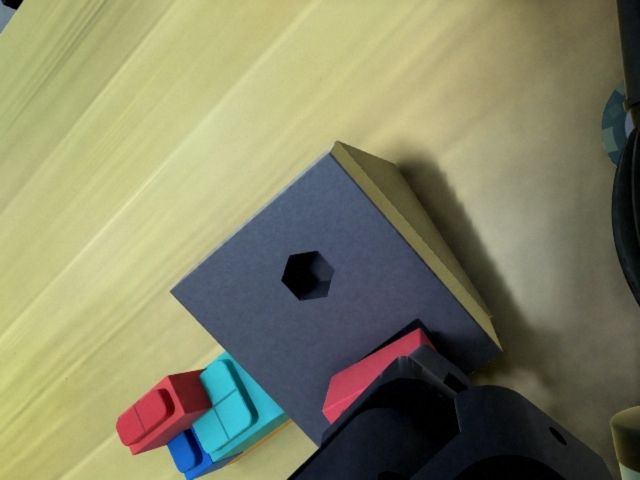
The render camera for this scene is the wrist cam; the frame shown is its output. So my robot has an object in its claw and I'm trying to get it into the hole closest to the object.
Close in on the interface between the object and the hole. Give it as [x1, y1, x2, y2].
[270, 230, 520, 480]
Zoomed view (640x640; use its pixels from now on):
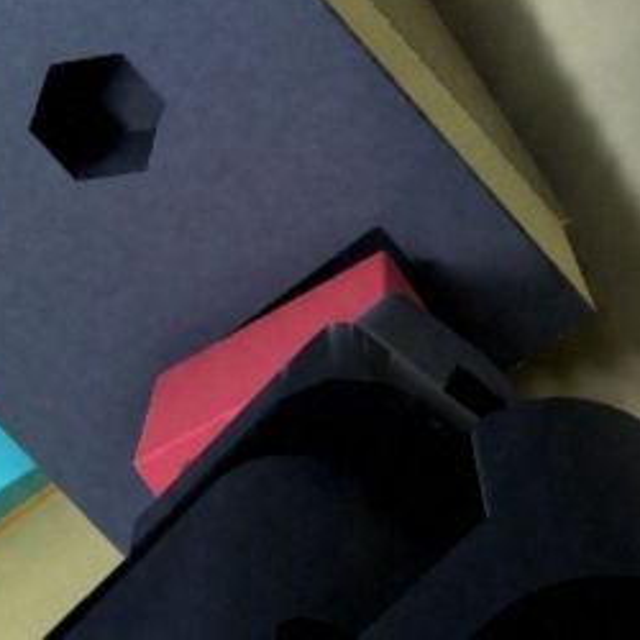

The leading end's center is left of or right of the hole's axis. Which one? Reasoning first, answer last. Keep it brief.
Leading end at (304, 367), hole at (313, 355)
Gap along the axis ≈ 2.0 mm
Pushed straight in, it lands at (304, 358)
Its miss has a component of 9.2 px left
Scale that way ≈ 8.64 px/mm
Offset = 9.2 / 8.64 = 1.1 mm
So: left

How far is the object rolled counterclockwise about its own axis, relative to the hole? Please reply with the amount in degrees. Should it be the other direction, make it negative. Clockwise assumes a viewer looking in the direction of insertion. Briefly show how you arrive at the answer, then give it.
Across its leading end, its midline runs from (192, 428) to (422, 302)
Matched to the hole, that would run from (201, 439) to (413, 290)
So it's rolled about 6° clockwise
So: -6

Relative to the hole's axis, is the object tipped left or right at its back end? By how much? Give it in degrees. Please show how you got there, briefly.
Leading end at (304, 367)
10 mm back along its center line: (300, 410)
If it were straight, that would be at (305, 411)
The difference has a component of 4.1 px left
At about 9.22 px/mm, that's 4.1 / 9.22 = 0.4 mm
Its back end leans asin(0.4 / 10) = 2° that way, so its leading end points right
So: left, 2 degrees
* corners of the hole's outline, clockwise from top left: (162, 382), (378, 223), (469, 327), (252, 479)
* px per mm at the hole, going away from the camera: 7.7
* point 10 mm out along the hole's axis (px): (314, 399)
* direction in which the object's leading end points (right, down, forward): [0.15, -0.26, 0.95]
